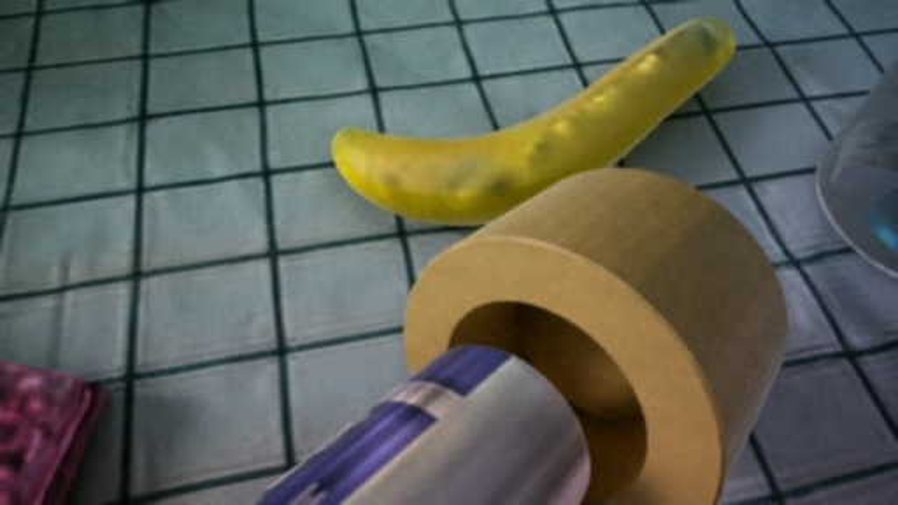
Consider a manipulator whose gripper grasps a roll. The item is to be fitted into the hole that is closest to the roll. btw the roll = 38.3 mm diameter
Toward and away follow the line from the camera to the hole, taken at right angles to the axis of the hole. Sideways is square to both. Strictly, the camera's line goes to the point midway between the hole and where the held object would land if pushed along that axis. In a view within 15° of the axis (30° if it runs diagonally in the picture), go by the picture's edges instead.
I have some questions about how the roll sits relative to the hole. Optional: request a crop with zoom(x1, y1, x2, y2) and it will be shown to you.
zoom(360, 95, 770, 505)
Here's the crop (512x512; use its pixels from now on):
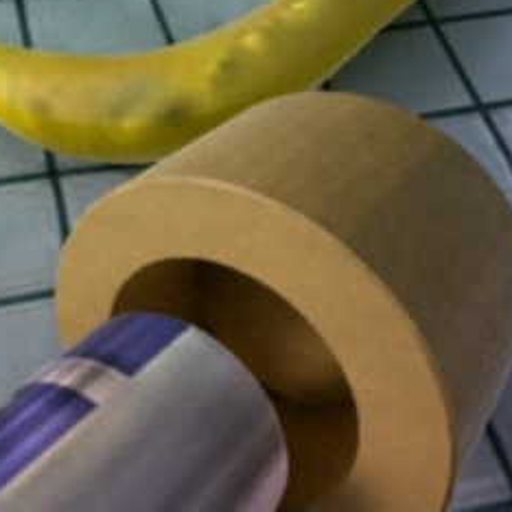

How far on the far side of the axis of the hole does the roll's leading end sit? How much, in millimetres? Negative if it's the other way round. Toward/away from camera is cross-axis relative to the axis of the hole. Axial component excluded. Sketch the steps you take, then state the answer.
Leading end at (187, 409), hole at (220, 386)
Gap along the axis ≈ 0.4 mm
Pushed straight in, it lands at (188, 408)
Its miss has a component of 38.4 px away from the camera
Scale that way ≈ 4.16 px/mm
Offset = 38.4 / 4.16 = 9.2 mm
=> +9.2

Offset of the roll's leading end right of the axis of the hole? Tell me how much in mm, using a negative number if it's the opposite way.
-1.2

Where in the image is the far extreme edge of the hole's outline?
(162, 446)

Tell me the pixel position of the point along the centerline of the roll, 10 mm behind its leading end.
(150, 447)

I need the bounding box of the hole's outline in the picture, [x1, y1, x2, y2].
[108, 257, 359, 507]

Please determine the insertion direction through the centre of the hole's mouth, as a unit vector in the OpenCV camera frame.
[0.61, -0.37, 0.70]

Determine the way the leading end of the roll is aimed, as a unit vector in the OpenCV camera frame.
[0.62, -0.38, 0.68]

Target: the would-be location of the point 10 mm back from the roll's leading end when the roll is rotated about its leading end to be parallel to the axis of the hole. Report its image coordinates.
(150, 447)
